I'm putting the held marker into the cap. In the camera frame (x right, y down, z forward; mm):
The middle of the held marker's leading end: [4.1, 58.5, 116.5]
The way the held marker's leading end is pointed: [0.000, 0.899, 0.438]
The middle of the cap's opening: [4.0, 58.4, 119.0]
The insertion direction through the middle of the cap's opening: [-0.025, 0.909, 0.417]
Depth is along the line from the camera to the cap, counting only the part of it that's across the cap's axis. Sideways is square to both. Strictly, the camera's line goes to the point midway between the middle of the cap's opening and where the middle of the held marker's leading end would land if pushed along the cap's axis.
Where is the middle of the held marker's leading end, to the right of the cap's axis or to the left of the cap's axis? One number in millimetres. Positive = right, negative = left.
0.3
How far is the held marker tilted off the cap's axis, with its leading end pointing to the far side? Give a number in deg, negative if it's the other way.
1.5
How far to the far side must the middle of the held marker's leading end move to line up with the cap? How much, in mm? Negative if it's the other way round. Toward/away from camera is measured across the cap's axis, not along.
2.3
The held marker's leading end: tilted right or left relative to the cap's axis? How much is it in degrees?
1.3° right
